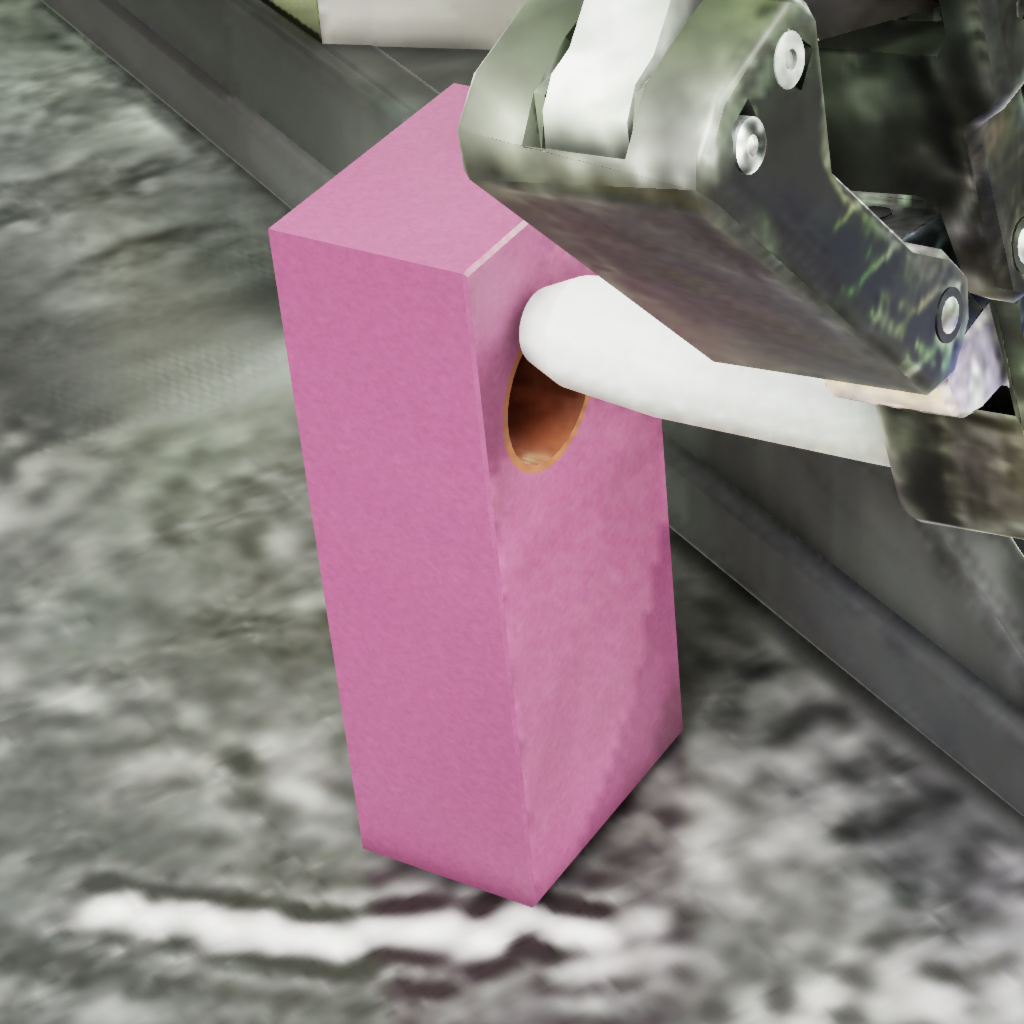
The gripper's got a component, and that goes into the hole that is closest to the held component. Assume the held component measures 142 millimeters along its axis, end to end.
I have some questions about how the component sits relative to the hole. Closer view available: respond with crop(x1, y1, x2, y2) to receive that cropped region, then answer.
crop(260, 110, 750, 600)
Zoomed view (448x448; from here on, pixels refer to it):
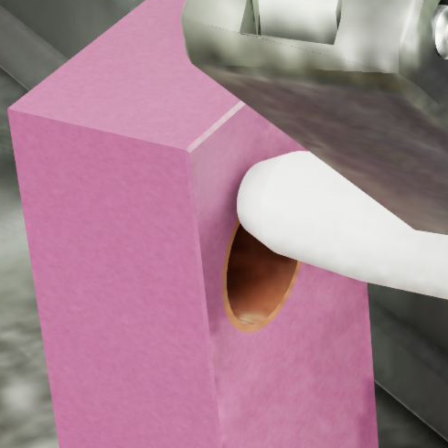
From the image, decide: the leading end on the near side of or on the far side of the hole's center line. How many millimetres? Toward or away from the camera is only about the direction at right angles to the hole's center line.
9.3 mm to the near side
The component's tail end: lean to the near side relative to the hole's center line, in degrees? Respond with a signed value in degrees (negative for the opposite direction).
3.8
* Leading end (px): [255, 196]
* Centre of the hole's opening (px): [264, 255]
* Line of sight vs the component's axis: 57.6°
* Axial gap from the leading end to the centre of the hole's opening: 1.0 mm
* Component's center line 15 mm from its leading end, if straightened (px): [344, 217]
